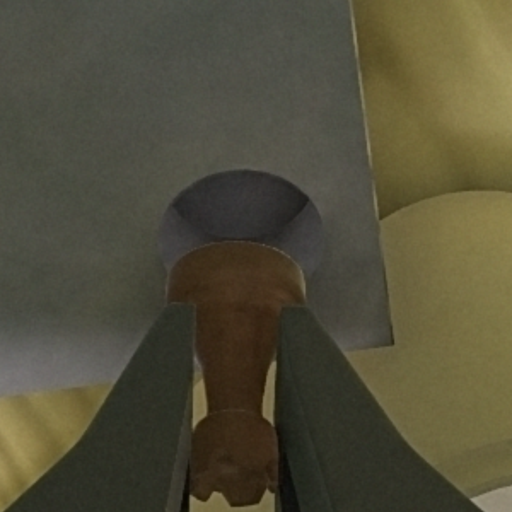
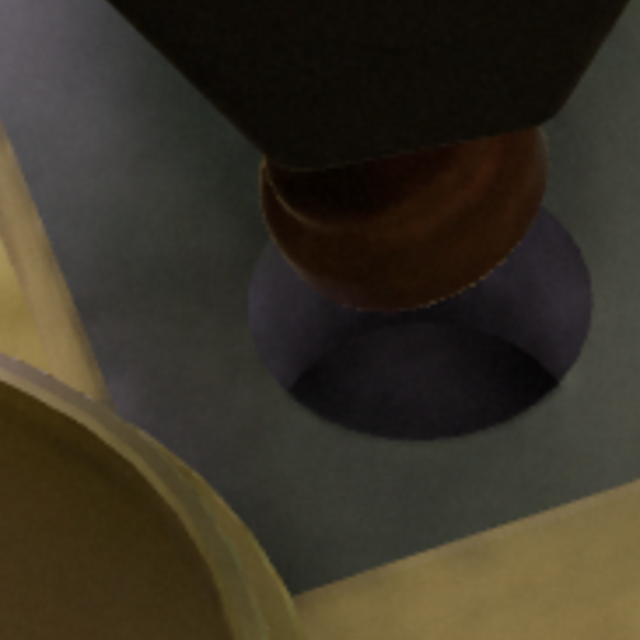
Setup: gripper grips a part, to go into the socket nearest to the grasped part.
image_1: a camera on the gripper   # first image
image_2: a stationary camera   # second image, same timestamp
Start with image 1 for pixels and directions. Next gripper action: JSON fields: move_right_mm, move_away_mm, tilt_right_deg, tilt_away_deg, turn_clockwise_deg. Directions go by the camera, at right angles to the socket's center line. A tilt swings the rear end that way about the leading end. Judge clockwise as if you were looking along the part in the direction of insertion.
{"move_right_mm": 0.8, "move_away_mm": 0.1, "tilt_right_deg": 1, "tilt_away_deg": -19, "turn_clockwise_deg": 0}
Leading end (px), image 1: [235, 280]
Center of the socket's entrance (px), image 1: [241, 240]
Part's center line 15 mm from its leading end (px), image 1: [234, 400]
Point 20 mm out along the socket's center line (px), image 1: [244, 350]
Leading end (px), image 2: [415, 194]
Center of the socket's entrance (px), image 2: [420, 299]
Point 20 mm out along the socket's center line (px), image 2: [411, 44]
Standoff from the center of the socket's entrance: 8.0 mm
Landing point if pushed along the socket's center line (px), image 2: [418, 288]
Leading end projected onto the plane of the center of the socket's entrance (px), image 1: [234, 240]
